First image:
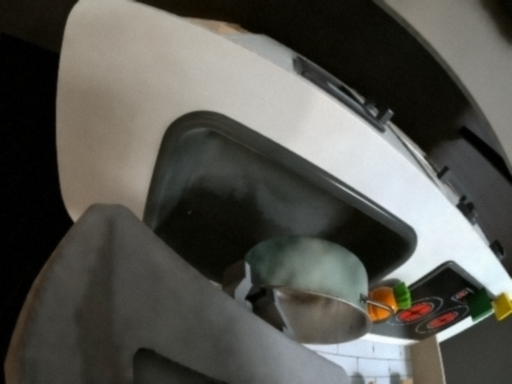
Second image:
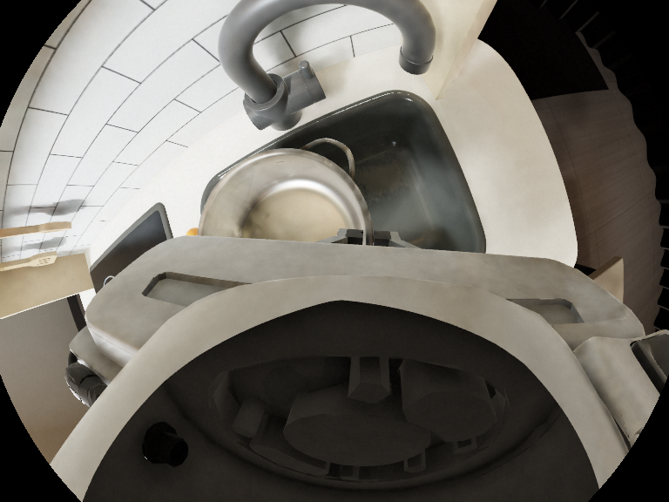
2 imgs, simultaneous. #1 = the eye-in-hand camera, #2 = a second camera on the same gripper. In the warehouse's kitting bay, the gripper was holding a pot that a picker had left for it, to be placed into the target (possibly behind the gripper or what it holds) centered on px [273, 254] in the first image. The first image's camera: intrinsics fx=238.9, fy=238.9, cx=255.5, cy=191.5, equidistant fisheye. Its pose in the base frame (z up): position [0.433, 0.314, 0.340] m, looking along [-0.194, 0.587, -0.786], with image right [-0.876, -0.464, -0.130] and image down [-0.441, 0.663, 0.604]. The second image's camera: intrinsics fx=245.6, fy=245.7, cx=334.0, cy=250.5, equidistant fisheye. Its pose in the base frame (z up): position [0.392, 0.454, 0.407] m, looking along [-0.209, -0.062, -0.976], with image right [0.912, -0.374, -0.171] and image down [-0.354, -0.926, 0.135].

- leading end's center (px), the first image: (305, 270)
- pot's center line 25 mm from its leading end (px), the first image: (300, 294)
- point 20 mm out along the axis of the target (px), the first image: (271, 272)
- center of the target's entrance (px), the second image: (329, 221)
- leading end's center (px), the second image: (295, 243)
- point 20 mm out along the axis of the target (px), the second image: (323, 222)
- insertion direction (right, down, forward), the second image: [0.17, -0.13, 0.98]
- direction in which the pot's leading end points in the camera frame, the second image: [0.11, 0.01, 0.99]
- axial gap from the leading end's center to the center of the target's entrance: 8.4 mm
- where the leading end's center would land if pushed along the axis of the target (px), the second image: (299, 242)
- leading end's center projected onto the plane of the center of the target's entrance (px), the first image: (305, 262)
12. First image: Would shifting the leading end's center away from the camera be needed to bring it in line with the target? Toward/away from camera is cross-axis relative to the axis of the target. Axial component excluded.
no
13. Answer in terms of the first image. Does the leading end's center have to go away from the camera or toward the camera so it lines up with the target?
toward
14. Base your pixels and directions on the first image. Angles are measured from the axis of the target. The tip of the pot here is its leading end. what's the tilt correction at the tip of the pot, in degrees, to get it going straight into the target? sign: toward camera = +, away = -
-2°
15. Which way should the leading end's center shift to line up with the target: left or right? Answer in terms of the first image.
left
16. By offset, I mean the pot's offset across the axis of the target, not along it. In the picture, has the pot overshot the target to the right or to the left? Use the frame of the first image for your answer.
It has overshot to the right.
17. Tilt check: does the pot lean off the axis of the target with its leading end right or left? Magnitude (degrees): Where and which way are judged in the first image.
right, 9 degrees
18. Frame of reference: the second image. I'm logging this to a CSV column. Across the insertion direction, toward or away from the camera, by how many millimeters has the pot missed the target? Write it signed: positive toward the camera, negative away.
-29.4
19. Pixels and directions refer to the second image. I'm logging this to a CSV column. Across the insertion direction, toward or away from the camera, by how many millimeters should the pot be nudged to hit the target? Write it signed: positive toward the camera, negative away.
29.4
